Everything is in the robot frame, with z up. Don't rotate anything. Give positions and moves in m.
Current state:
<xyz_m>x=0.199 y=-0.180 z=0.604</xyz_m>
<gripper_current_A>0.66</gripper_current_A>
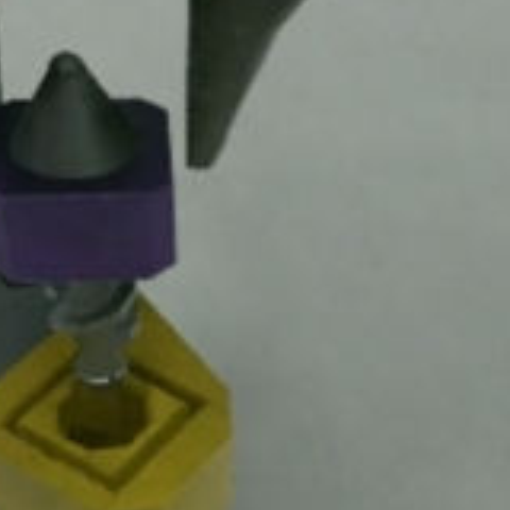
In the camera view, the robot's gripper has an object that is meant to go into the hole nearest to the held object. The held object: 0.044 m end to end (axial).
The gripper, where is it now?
x=0.199 y=-0.180 z=0.604
